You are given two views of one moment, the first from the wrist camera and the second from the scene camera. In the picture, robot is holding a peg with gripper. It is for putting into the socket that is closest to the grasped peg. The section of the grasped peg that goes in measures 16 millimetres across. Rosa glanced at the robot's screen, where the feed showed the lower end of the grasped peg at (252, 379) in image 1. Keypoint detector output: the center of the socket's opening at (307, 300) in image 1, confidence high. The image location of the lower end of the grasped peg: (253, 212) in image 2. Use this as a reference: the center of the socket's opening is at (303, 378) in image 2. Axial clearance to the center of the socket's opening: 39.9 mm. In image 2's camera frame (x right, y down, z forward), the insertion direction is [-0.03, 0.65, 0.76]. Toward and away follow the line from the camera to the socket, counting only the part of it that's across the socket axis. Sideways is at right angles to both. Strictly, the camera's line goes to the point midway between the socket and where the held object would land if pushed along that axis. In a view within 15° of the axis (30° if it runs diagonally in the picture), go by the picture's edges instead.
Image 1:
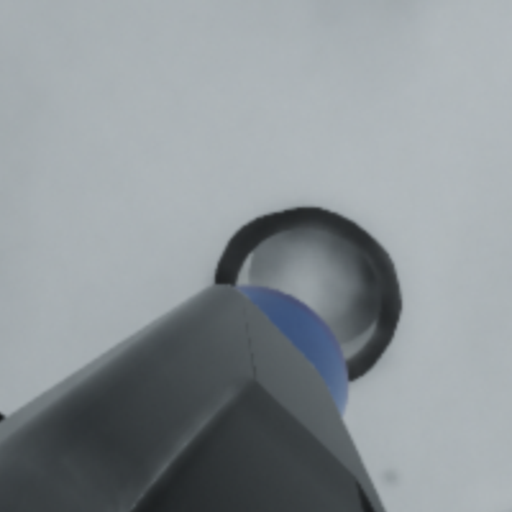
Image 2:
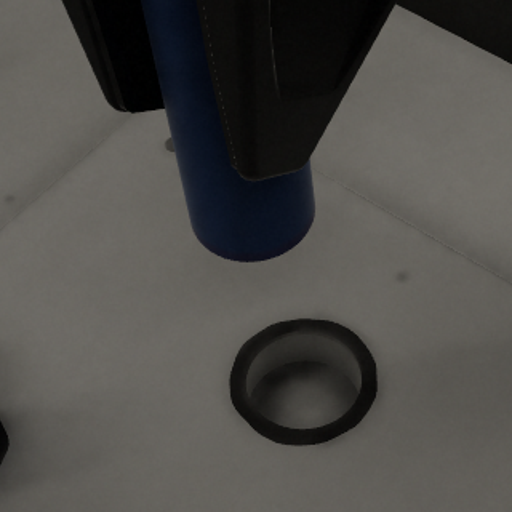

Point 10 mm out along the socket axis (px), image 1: (292, 326)
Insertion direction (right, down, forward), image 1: [0.20, -0.29, 0.93]
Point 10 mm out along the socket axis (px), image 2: (302, 340)
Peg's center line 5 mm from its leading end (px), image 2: (249, 189)
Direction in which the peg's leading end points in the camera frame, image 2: [0.02, 0.61, 0.79]
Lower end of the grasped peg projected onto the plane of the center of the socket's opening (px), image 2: (265, 383)
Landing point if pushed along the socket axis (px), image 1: (323, 255)

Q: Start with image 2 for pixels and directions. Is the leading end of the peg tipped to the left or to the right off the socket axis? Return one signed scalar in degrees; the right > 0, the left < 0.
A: 3

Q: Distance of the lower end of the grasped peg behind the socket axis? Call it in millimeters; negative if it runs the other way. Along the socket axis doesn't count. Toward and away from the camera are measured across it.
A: 0

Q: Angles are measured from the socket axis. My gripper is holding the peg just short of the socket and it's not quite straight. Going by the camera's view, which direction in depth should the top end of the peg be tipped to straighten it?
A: Away from the camera

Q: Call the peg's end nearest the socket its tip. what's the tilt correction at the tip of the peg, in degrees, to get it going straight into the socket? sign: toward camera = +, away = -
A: +2°

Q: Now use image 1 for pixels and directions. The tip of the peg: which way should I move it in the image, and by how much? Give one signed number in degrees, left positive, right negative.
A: 3°

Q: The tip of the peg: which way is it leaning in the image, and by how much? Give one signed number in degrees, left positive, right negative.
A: -3°
